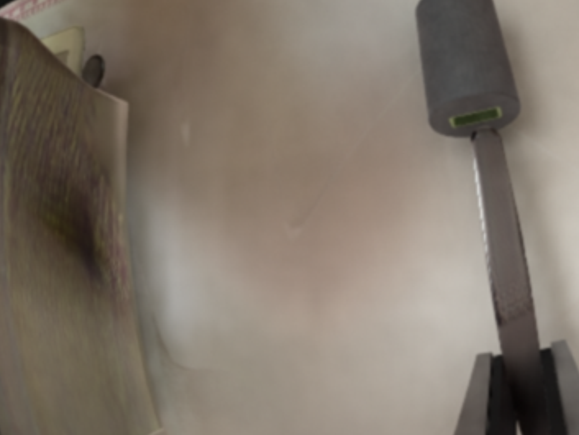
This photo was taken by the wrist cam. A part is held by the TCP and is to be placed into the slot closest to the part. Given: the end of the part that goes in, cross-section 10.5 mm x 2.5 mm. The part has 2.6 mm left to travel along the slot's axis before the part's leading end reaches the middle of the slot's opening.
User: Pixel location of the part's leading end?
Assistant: (483, 125)

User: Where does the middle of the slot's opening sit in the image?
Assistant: (475, 117)

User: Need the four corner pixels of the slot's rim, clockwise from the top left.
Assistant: (451, 118), (497, 108), (499, 117), (455, 126)

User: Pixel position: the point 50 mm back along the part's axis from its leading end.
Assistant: (511, 281)

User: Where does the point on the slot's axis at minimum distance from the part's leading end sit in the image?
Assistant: (477, 124)

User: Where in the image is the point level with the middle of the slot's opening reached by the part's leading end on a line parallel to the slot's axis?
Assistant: (481, 118)

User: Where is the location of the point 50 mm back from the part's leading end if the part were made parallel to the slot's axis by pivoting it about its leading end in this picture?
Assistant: (515, 280)

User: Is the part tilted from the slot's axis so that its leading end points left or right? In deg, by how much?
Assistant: right, 1 deg

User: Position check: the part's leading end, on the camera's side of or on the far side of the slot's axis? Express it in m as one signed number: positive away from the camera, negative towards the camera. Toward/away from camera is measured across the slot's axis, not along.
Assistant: +0.0018

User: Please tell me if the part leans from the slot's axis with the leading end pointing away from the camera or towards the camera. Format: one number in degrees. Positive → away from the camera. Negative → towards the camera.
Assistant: 0

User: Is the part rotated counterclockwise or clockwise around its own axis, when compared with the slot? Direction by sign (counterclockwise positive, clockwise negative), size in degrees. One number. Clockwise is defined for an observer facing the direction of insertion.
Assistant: -8

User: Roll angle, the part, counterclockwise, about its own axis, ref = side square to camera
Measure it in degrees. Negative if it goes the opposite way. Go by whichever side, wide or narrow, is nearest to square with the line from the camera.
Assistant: -6
